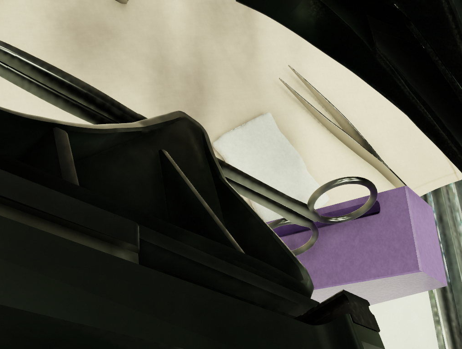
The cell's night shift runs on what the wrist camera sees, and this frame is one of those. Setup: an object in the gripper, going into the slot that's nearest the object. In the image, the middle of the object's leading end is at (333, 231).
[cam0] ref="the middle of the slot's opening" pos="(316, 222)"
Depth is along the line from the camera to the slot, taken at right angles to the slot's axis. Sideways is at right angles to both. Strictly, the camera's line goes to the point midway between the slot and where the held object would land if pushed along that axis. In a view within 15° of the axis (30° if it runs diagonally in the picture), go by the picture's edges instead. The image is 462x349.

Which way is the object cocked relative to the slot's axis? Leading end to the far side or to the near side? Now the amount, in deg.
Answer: Near side, 8 degrees

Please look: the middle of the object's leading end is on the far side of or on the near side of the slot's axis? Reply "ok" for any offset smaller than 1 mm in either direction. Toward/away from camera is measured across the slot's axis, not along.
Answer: Near side

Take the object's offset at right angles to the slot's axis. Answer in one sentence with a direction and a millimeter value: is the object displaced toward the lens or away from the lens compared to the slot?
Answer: It is displaced 14.6 mm toward the lens.

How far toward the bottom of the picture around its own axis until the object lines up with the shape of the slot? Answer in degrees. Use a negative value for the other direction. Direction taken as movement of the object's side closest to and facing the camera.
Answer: +18

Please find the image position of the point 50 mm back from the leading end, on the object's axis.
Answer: (257, 191)

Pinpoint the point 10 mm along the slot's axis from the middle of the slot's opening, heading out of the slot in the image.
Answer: (305, 216)

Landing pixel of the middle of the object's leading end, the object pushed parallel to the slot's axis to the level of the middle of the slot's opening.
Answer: (341, 235)

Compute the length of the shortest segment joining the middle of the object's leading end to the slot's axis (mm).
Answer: 14.6 mm
